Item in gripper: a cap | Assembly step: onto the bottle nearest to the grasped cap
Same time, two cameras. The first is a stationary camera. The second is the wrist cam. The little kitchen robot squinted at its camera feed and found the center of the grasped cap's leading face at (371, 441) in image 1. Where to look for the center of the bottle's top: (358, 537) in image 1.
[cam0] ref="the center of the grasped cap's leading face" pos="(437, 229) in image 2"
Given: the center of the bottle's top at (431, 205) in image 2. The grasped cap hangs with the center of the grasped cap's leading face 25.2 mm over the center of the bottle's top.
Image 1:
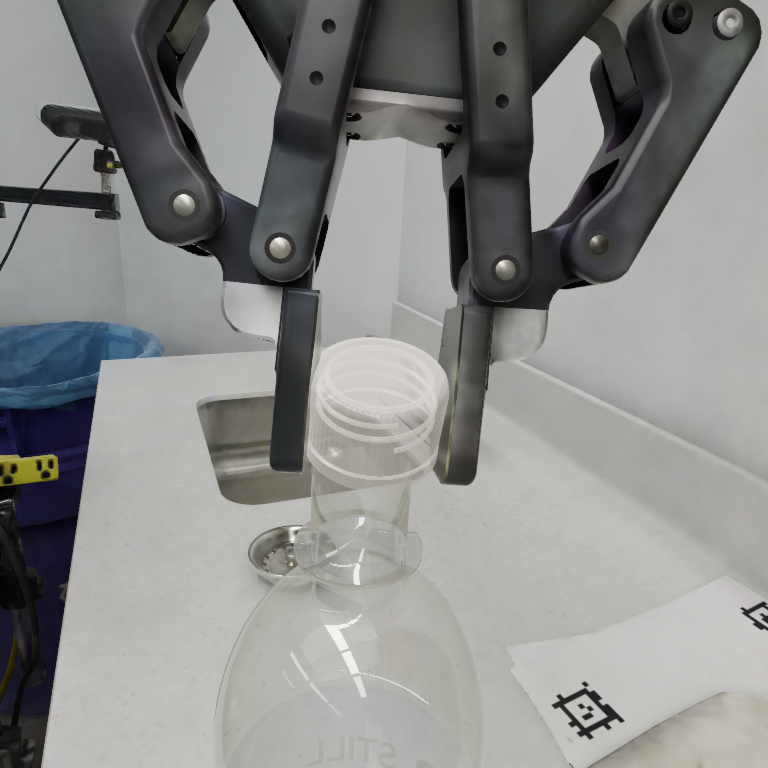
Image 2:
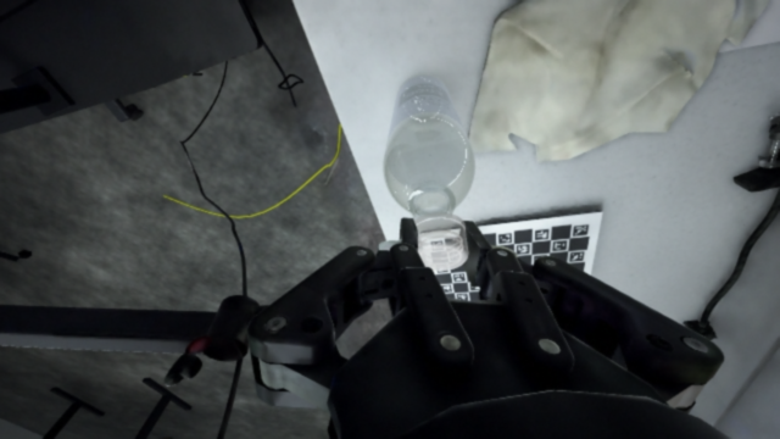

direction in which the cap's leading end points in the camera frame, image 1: [-0.11, 0.80, 0.59]
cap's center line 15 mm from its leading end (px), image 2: (439, 251)
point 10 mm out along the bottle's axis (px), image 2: (432, 214)
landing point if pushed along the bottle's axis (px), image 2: (434, 205)
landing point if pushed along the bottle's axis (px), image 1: (367, 536)

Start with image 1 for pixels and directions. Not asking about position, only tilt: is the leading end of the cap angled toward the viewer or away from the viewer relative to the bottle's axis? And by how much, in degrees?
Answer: away, 17°

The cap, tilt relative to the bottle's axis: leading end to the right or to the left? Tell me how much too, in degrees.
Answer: left, 3°

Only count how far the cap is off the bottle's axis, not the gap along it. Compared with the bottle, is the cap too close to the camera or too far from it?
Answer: Too far

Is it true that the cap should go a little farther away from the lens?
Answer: No
